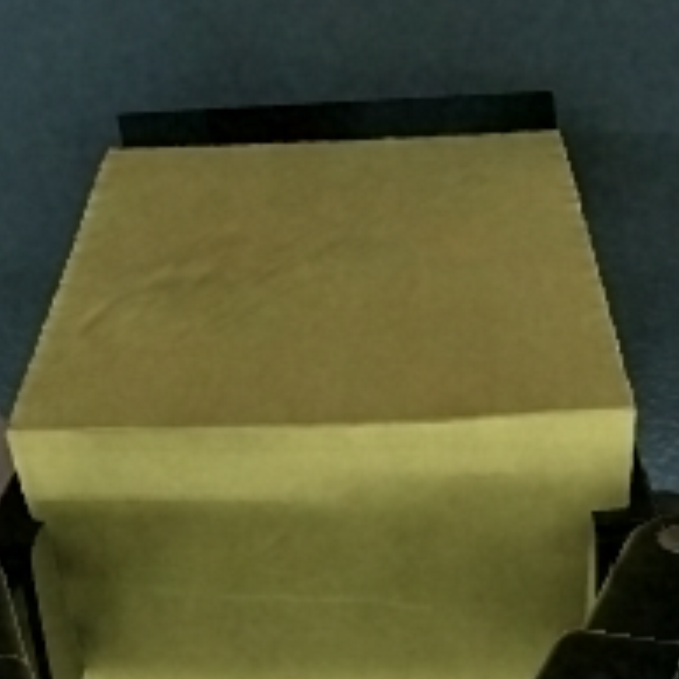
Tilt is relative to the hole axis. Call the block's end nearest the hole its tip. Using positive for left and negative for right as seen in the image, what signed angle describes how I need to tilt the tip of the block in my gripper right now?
-9°
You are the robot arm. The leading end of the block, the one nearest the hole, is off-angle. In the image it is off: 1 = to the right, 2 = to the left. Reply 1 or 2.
2
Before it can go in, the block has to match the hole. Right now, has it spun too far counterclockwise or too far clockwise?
clockwise
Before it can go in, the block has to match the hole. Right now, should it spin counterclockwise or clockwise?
counterclockwise
